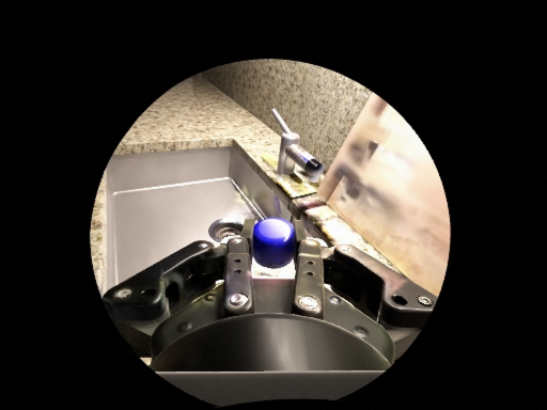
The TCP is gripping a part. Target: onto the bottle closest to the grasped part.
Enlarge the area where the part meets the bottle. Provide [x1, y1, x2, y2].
[210, 200, 320, 310]
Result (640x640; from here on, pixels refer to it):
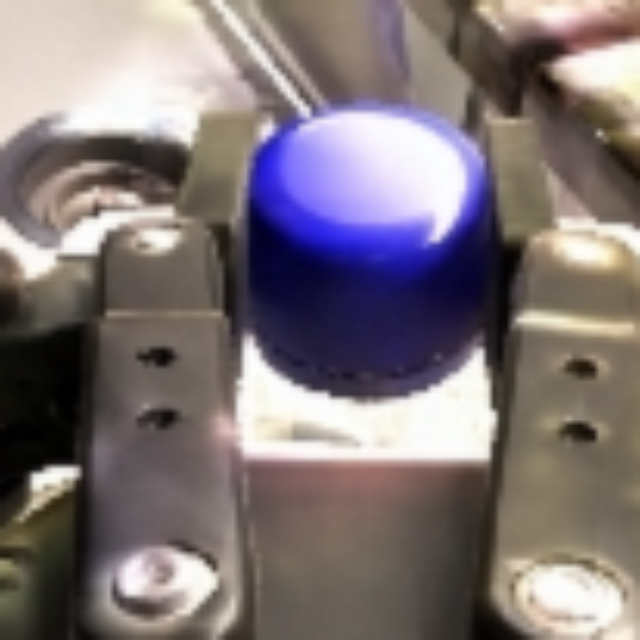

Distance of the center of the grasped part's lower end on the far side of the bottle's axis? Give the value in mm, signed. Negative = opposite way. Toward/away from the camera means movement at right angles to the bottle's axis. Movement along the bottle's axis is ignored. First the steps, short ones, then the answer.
Lower end at (367, 311), bottle at (341, 348)
Gap along the axis ≈ 11.5 mm
Pushed straight on, it lands at (356, 373)
Its miss has a component of 22.1 px closer to the camera
Scale that way ≈ 5.65 px/mm
Offset = 22.1 / 5.65 = 3.9 mm
=> -3.9

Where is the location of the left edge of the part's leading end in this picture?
(248, 302)

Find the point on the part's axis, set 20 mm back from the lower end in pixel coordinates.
(366, 190)

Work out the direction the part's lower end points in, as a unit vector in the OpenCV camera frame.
[0.01, 0.83, 0.56]
